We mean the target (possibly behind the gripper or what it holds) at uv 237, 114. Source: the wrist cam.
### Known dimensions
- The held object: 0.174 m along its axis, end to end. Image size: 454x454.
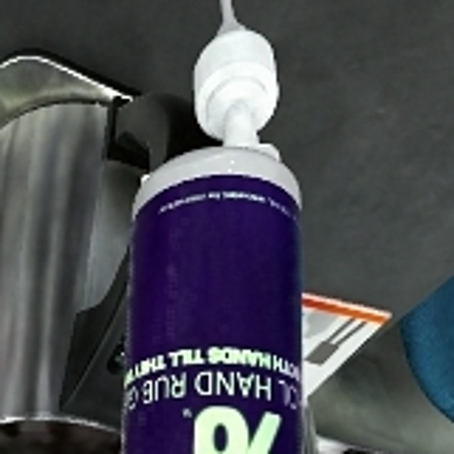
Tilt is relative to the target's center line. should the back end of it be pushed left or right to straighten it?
right
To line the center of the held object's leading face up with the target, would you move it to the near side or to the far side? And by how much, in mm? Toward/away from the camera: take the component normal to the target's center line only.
4.2 mm to the far side
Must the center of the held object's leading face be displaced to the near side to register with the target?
no
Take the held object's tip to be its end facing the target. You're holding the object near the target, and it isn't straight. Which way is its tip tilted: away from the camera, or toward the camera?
toward
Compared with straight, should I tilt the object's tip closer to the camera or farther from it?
Farther from the camera.
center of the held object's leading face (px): (213, 198)
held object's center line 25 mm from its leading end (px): (212, 274)
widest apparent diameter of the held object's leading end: 157 px
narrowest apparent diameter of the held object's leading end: 100 px
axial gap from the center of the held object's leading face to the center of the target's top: 44.2 mm
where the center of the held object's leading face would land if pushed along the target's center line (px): (207, 109)
